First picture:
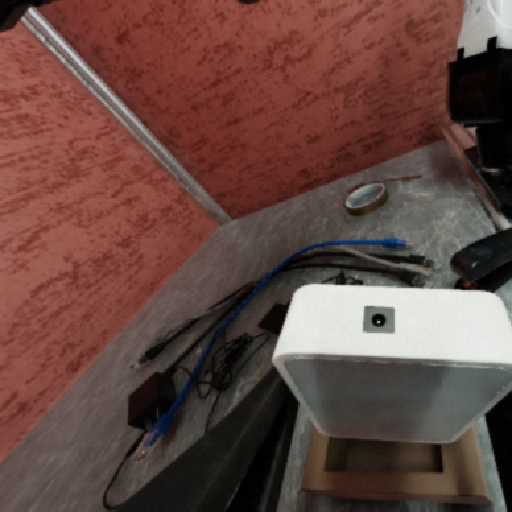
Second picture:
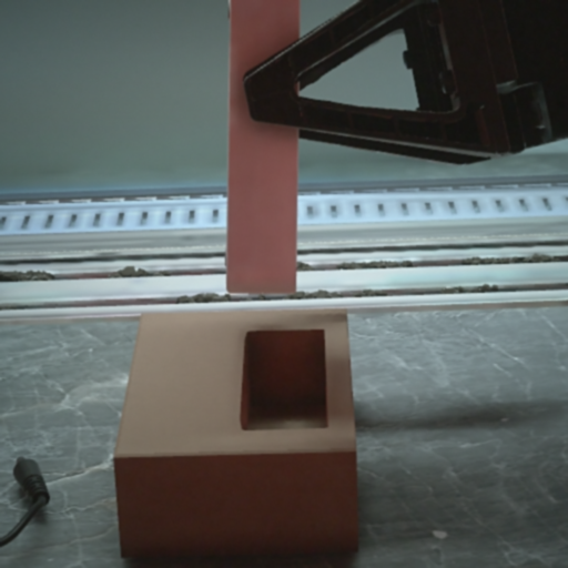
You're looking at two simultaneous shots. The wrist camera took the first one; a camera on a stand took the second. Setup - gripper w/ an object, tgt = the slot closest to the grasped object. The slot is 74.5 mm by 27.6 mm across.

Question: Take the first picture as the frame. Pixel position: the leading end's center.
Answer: [386, 416]

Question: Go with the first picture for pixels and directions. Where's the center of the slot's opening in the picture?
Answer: [380, 442]

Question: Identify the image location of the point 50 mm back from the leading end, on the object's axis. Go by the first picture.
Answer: [390, 384]

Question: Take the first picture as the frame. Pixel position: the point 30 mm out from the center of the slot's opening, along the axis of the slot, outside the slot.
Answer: [359, 427]

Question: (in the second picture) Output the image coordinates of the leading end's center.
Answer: [262, 293]

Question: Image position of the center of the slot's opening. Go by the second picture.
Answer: [284, 376]

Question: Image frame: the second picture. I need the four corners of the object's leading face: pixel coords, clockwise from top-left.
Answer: [226, 293], [232, 292], [296, 293], [296, 294]

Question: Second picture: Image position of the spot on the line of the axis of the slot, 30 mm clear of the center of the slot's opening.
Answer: [281, 293]

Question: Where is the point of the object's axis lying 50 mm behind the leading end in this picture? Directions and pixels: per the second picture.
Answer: [265, 142]

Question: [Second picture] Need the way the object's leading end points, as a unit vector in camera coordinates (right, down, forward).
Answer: [-0.01, 1.00, 0.00]

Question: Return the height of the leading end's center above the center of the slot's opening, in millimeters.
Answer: 24 mm

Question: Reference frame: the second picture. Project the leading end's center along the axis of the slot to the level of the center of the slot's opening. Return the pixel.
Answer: [265, 360]

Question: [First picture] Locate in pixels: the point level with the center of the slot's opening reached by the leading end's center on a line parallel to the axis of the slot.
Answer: [400, 428]

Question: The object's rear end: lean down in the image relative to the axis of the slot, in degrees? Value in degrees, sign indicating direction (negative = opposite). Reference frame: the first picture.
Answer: 4

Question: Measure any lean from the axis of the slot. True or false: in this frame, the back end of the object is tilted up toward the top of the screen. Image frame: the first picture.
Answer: False

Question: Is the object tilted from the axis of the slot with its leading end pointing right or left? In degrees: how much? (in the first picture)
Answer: left, 23 degrees

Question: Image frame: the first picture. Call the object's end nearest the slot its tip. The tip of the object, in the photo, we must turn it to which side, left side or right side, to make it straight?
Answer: right

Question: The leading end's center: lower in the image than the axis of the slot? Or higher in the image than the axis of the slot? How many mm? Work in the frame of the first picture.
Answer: higher, 6 mm

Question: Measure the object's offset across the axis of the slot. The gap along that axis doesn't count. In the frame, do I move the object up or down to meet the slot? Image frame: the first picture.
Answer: down

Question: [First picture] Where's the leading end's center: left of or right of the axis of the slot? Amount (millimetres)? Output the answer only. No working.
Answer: right, 14 mm

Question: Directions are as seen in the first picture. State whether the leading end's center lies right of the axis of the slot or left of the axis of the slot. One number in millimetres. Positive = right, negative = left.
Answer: 14
